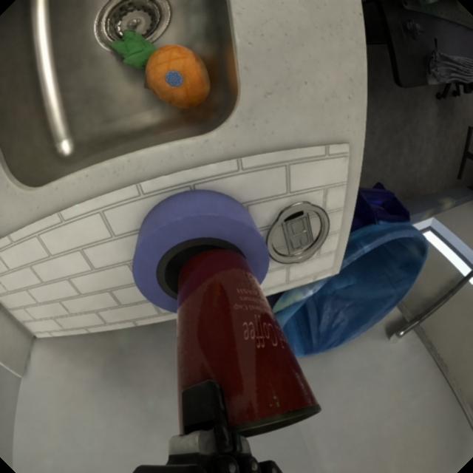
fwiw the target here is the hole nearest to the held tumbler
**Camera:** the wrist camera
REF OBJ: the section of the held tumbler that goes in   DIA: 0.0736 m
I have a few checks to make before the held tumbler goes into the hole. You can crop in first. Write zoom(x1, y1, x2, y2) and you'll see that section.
zoom(80, 180, 350, 450)
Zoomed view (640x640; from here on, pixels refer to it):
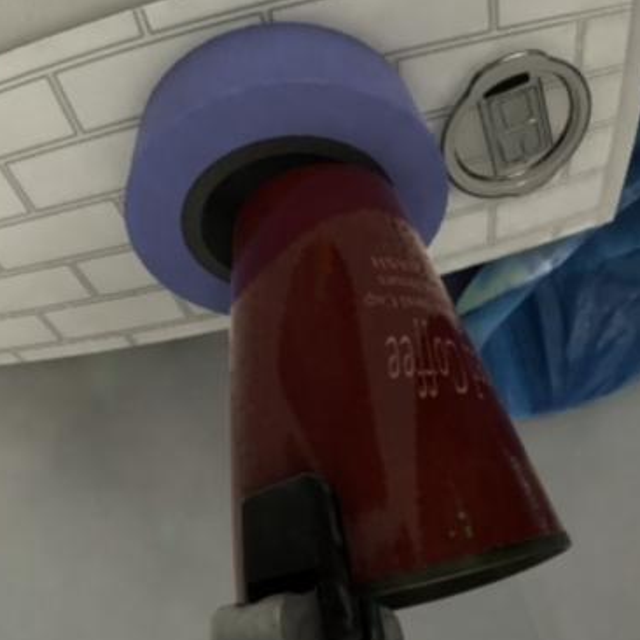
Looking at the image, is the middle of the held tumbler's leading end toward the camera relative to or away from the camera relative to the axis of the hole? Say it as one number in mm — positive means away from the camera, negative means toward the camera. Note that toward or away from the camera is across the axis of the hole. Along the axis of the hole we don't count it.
-0.3
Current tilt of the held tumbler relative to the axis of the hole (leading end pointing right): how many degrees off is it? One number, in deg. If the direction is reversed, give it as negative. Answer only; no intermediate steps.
0.6
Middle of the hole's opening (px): (290, 225)
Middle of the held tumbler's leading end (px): (320, 229)
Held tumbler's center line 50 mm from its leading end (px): (342, 331)
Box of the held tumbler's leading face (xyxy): [234, 161, 403, 284]
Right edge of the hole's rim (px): (378, 208)
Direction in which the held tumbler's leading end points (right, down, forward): [-0.21, -0.56, 0.80]
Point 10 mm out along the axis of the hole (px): (293, 242)
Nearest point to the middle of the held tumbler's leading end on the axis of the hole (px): (292, 235)
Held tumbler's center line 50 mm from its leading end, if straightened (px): (343, 332)
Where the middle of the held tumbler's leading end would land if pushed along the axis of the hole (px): (318, 219)
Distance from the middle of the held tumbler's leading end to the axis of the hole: 11.5 mm
